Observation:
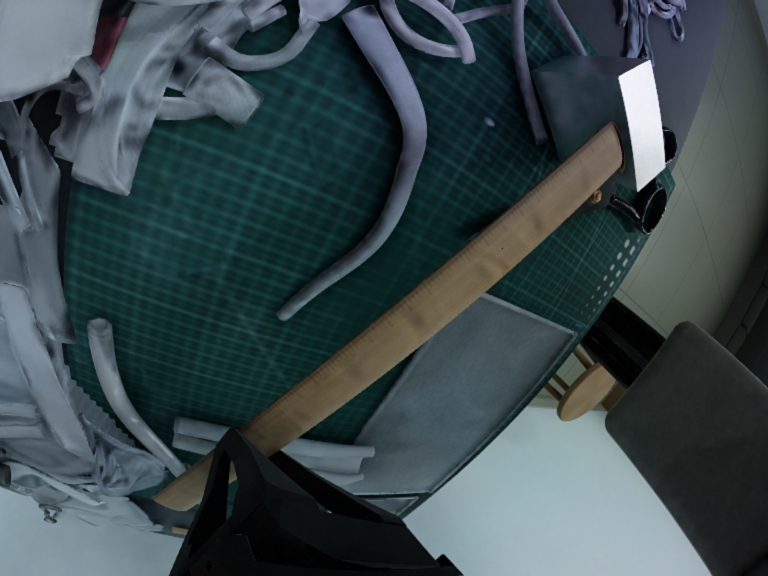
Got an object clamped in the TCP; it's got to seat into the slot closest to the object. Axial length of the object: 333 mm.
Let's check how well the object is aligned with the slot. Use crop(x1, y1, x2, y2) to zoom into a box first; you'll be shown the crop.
crop(520, 80, 720, 280)
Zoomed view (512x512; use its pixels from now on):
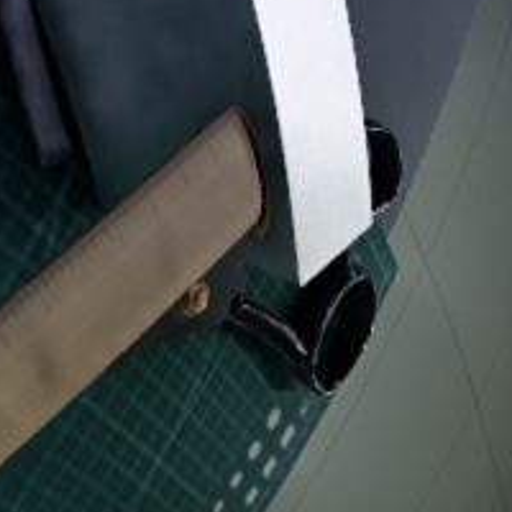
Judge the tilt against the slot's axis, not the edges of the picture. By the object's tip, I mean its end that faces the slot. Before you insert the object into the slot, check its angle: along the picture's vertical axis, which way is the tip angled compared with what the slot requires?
Up
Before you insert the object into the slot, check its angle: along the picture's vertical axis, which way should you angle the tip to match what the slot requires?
Down
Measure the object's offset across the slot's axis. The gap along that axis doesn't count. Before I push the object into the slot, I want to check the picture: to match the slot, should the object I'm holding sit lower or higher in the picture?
lower
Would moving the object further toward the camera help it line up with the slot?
No
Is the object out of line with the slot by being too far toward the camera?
Yes
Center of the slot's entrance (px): [256, 175]
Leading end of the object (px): [250, 164]
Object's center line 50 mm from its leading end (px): [100, 304]
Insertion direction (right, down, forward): [0.82, -0.57, -0.08]
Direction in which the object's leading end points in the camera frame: [0.77, -0.64, -0.08]
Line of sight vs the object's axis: 48 degrees
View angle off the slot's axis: 47 degrees
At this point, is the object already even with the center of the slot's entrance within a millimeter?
No
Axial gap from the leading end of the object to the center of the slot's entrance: 0.0101 m
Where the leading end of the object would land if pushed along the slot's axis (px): [276, 145]
